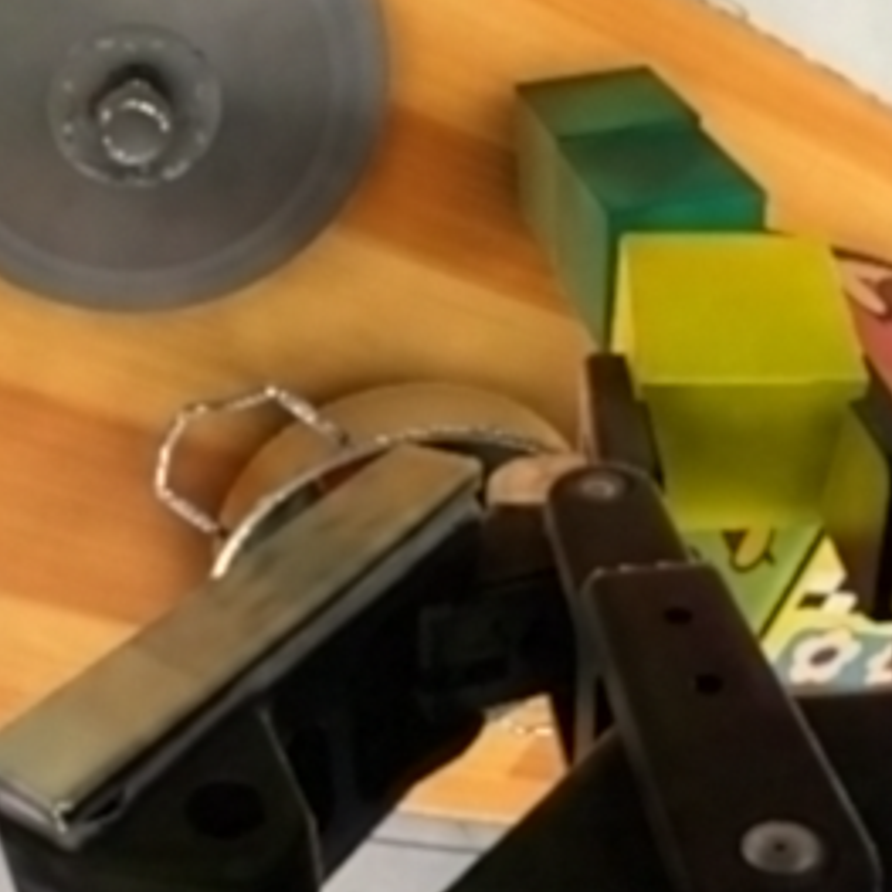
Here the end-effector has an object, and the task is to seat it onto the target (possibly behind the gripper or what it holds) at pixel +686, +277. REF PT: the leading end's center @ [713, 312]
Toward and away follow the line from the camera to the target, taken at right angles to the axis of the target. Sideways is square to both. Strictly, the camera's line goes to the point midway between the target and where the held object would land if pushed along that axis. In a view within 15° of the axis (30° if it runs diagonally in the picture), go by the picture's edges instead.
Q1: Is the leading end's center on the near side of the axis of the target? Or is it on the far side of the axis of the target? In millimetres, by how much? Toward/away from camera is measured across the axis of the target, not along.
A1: near side, 13.4 mm

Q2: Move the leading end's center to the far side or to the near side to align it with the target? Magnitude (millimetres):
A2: far side, 13.4 mm
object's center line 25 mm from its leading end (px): [736, 441]
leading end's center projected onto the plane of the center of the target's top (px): [646, 226]
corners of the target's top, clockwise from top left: [606, 212], [771, 190], [756, 335], [602, 362]
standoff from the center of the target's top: 28.1 mm
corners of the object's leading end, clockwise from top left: [622, 233], [826, 235], [793, 382], [609, 383]

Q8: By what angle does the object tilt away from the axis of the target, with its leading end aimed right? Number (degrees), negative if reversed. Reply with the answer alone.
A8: 18.8
